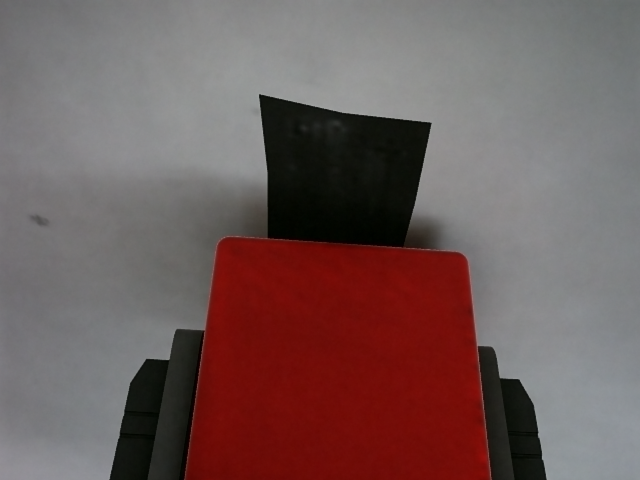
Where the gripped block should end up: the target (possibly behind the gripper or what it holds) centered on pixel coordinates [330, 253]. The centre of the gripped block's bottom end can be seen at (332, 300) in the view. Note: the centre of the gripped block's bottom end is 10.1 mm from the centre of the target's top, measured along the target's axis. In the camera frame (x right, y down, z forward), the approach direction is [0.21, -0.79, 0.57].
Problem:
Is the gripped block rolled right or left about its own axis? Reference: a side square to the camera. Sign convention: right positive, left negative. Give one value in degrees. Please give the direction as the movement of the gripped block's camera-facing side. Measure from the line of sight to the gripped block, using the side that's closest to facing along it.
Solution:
5
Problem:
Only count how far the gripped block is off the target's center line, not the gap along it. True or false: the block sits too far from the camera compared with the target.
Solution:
True
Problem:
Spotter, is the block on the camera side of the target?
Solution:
No
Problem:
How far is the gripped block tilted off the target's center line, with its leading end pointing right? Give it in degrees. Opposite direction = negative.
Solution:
-11
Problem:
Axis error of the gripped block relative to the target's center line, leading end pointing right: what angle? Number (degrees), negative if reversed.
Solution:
-11
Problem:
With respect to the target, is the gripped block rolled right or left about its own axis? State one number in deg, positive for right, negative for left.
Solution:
2
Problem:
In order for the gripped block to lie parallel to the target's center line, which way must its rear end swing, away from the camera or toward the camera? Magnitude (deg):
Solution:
Toward, 1 degree
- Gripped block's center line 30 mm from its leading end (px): (329, 440)
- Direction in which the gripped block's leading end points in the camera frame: [0.03, -0.83, 0.56]
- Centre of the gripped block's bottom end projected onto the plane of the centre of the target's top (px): (342, 262)
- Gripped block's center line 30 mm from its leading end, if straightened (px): (300, 435)
